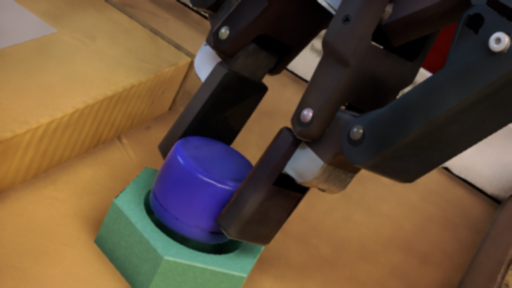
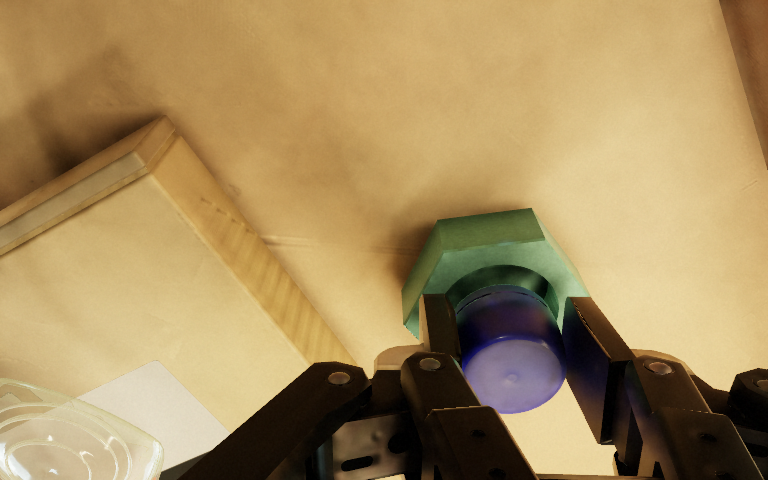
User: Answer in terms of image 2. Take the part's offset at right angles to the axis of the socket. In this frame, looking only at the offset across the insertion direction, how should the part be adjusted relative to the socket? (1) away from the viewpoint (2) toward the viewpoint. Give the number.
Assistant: 2
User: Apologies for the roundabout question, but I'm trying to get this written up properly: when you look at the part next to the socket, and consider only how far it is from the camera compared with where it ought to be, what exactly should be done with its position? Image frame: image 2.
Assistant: Move it closer to the camera
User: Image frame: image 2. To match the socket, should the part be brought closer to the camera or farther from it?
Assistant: Closer
